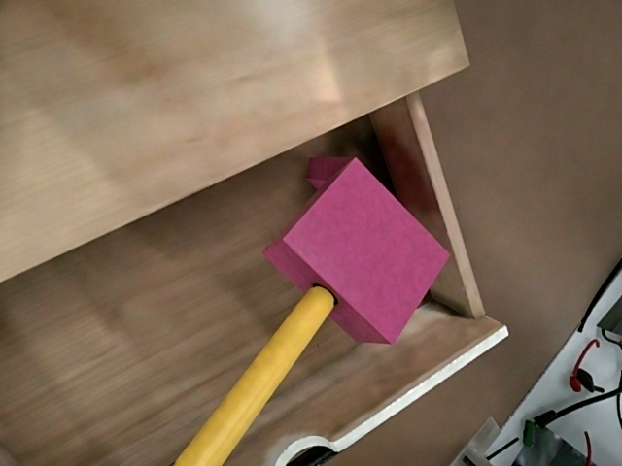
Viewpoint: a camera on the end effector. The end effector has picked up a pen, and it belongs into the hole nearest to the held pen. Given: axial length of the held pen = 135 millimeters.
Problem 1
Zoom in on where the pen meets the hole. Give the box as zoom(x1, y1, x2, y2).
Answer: zoom(220, 250, 360, 390)
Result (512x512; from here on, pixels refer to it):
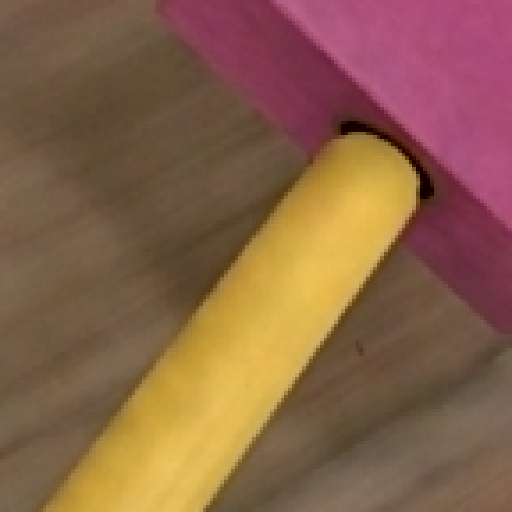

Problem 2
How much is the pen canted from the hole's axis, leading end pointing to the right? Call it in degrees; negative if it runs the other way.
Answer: -1

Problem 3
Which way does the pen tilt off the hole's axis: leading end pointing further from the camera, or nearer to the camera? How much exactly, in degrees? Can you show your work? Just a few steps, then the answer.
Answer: If it were straight, the pen would be seen about 71° from end-on
It's seen about 64° from end-on
Its rear end leans 71 - 64 = 7° nearer to the camera, so its leading end points further from the camera
Answer: further, 7°
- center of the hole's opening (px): (386, 160)
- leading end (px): (381, 161)
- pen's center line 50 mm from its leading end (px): (155, 473)
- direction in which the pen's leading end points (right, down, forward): [0.55, -0.65, 0.53]
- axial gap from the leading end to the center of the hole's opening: 1.2 mm
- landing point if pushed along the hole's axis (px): (386, 155)
